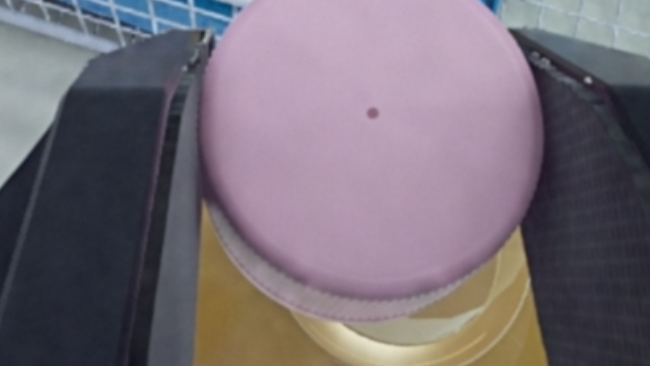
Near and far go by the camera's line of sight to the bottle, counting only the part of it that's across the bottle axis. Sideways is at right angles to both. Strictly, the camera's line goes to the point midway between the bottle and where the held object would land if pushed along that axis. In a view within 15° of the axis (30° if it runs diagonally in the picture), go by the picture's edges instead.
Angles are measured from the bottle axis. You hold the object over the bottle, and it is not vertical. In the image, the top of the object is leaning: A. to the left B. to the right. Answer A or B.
B
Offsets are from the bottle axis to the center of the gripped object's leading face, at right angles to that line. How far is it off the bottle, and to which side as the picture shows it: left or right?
8 mm to the left
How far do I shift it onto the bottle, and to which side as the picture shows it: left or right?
8 mm to the right
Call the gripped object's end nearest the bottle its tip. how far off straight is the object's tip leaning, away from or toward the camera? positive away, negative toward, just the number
+3°
